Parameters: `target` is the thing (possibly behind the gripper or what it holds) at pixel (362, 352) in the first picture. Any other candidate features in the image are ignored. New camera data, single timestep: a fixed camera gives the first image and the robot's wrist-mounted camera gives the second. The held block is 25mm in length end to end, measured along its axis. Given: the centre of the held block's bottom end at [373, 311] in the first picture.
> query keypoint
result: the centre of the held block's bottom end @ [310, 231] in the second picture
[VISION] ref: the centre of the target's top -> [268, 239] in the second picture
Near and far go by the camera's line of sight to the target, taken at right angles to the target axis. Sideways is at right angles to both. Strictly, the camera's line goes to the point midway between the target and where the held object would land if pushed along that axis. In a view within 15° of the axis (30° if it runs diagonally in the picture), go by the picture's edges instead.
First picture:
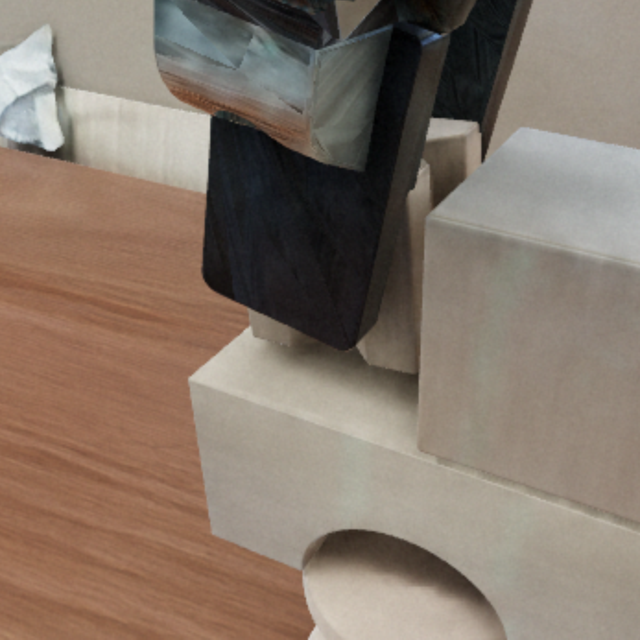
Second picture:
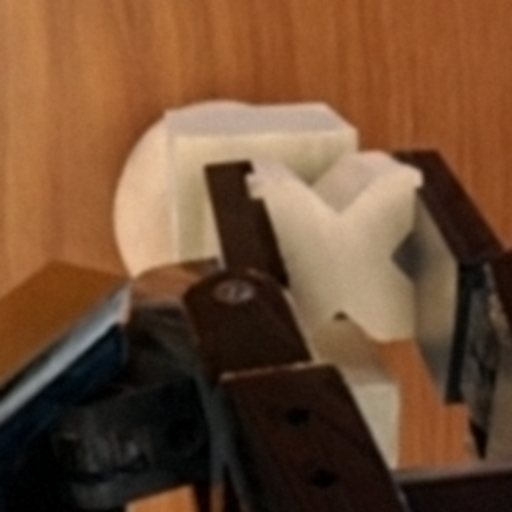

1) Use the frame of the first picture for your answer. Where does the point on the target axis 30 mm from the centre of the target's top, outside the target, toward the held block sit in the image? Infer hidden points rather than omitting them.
[361, 137]
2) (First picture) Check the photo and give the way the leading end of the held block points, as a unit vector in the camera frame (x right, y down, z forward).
[0.01, 0.86, 0.51]
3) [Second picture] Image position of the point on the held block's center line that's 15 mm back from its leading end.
[327, 249]
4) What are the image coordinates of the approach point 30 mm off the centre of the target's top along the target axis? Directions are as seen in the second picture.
[294, 300]
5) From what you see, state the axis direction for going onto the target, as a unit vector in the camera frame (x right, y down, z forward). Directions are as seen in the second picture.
[0.01, -0.09, 1.00]
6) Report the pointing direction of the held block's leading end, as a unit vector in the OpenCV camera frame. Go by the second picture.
[-0.01, 0.00, 1.00]
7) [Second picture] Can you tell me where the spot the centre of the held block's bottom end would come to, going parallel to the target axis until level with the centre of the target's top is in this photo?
[308, 227]
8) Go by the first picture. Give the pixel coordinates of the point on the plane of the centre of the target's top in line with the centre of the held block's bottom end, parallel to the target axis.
[373, 325]
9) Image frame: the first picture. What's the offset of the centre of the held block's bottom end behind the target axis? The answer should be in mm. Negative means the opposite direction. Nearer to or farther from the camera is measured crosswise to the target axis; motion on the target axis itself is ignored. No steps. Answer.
6.4
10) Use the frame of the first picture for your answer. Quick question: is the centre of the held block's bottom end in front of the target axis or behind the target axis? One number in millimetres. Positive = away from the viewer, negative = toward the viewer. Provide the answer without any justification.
6.4
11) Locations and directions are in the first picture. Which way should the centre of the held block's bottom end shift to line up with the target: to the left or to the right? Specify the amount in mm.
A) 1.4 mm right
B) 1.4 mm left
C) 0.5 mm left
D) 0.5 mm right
B
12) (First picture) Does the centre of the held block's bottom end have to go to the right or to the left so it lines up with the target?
Left
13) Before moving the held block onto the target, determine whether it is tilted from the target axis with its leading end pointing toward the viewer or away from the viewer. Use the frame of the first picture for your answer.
Toward
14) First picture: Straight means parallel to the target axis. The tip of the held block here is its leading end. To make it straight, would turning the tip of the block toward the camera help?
No
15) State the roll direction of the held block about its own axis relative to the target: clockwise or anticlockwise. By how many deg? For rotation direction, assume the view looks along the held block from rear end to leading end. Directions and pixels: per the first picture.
0.3 degrees anticlockwise
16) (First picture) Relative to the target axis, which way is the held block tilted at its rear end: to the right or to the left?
Left
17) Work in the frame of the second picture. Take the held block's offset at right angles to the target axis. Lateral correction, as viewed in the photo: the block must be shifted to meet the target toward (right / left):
Left
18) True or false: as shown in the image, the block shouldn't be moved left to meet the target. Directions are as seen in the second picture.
False
